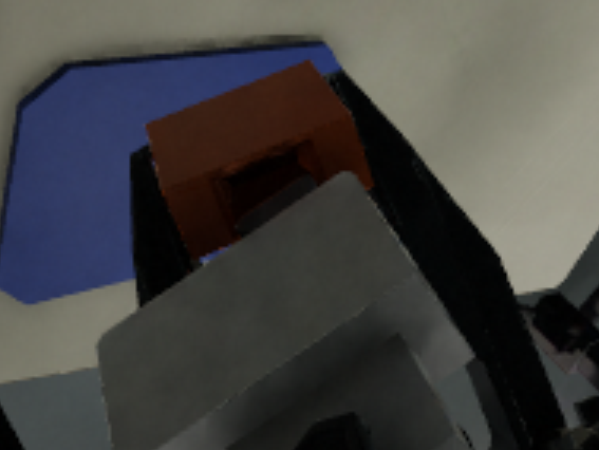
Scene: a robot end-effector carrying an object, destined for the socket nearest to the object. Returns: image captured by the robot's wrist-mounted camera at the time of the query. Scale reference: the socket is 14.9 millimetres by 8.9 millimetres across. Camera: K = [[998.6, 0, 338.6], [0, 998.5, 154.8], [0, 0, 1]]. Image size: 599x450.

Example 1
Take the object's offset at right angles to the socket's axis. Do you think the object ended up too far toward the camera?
No

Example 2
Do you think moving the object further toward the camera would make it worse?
No

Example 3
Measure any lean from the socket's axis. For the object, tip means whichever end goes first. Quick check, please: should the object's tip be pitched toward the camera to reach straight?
No

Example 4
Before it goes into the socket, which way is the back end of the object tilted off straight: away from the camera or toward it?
The back end is tilted 6.5° away from the camera.

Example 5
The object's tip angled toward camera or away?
toward

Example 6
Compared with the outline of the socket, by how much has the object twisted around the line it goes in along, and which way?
Anticlockwise, 13.7°.

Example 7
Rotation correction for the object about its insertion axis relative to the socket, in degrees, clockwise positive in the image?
+13.7
